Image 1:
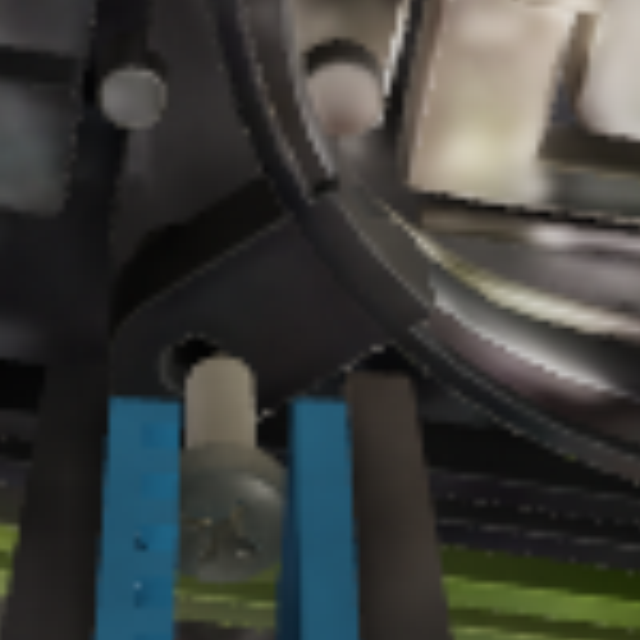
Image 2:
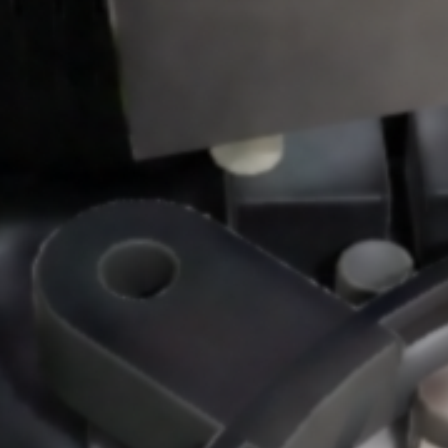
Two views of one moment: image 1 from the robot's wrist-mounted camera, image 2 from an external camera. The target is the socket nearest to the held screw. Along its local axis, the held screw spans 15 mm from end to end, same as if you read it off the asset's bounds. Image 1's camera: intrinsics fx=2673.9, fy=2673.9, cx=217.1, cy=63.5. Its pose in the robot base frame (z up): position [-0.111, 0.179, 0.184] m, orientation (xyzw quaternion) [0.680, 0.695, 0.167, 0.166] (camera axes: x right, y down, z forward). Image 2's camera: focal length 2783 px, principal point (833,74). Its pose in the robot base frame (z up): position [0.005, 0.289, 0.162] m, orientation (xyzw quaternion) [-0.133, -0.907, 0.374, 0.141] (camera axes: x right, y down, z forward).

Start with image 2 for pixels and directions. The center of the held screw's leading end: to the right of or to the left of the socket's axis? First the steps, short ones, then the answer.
Leading end at (247,153), socket at (138,269)
Gap along the axis ≈ 10.0 mm
Pushed straight in, it lands at (245,272)
Its miss has a component of 106.4 px to the right
Scale that way ≈ 17.66 px/mm
Offset = 106.4 / 17.66 = 6.0 mm
Answer: right
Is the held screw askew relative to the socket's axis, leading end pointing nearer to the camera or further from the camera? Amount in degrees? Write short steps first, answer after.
Leading end at (247,153)
10 mm back along its center line: (249,25)
If it were straight, that would be at (249,23)
The difference has a component of 1.2 px nearer to the camera
At about 12.76 px/mm, that's 1.2 / 12.76 = 0.1 mm
Its tail end leans asin(0.1 / 10) = 1° that way, so its leading end points further from the camera
Answer: further, 1°
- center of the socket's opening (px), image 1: (195,367)
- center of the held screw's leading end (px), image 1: (220,379)
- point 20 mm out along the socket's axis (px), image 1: (191,558)
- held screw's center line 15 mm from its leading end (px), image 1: (221,531)
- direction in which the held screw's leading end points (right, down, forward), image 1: [-0.01, -0.46, 0.89]
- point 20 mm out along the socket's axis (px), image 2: (133,18)
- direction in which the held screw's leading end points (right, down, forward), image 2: [-0.16, 0.71, 0.69]
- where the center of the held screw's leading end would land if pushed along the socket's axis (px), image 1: (220,291)
